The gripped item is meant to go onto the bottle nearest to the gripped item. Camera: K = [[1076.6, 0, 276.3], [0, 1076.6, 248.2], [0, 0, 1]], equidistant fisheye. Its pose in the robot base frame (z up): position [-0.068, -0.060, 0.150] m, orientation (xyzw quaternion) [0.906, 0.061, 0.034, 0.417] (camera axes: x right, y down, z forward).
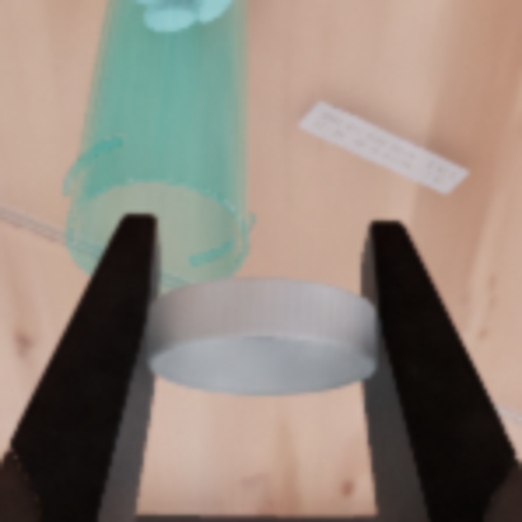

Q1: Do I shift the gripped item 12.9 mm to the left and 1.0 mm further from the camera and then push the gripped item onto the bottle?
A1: No. Tilt the gripped item's tail end 19° nearer to the camera, pivoting on its leading end. Then make that move, and slide it straight on.

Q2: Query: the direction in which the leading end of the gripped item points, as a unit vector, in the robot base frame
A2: [-0.03, 0.33, -0.95]

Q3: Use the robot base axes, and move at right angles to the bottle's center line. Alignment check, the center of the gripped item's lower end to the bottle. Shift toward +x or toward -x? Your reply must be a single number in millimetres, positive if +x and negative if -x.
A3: -12.8

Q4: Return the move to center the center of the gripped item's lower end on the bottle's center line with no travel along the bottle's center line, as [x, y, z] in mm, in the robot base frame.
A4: [-12.8, -1.9, 0.0]
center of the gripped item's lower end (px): [262, 314]
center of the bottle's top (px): [156, 243]
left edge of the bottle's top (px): [63, 239]
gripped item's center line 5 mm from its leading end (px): [261, 356]
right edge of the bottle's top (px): [250, 246]
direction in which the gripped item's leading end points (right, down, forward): [0.01, -0.93, 0.37]
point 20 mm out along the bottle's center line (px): [146, 379]
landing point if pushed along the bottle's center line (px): [262, 241]
